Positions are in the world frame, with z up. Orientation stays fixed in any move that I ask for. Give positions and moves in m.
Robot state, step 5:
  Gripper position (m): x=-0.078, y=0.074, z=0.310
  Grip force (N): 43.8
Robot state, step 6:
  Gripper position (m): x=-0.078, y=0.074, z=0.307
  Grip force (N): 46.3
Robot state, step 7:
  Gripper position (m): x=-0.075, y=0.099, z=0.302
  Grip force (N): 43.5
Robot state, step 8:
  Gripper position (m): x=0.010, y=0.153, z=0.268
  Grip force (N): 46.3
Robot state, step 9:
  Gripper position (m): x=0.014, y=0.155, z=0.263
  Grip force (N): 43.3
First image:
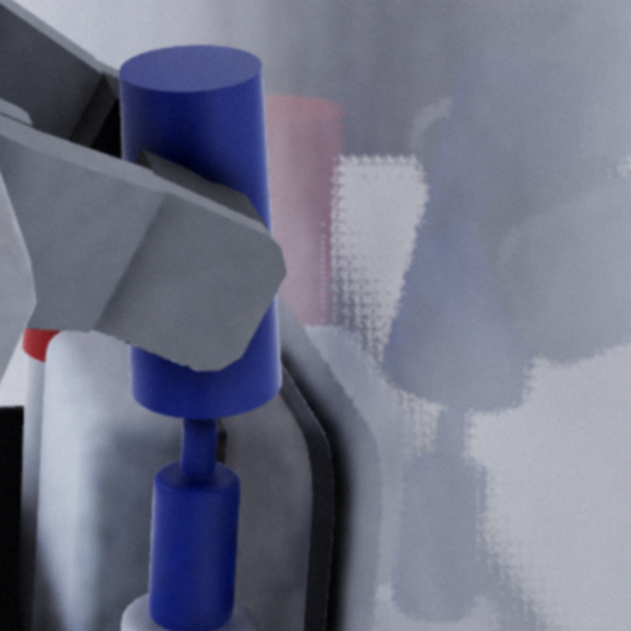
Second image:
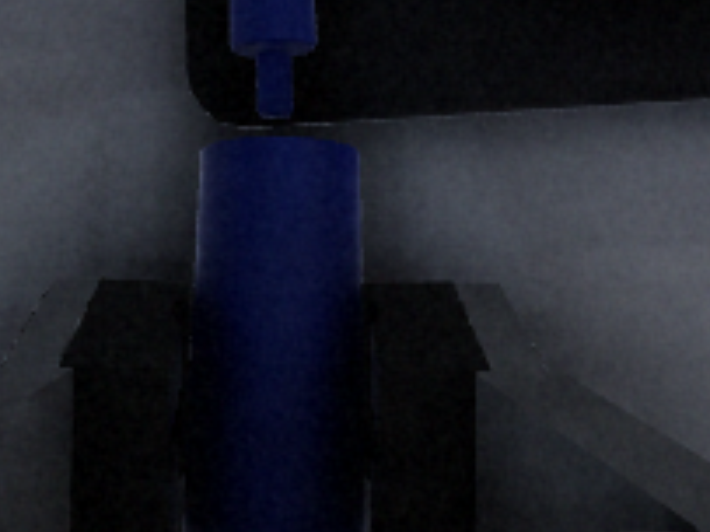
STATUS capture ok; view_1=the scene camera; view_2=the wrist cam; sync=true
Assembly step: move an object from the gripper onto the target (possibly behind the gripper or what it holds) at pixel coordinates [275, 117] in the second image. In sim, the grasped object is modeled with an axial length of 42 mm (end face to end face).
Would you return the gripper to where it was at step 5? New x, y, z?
x=-0.078, y=0.074, z=0.310
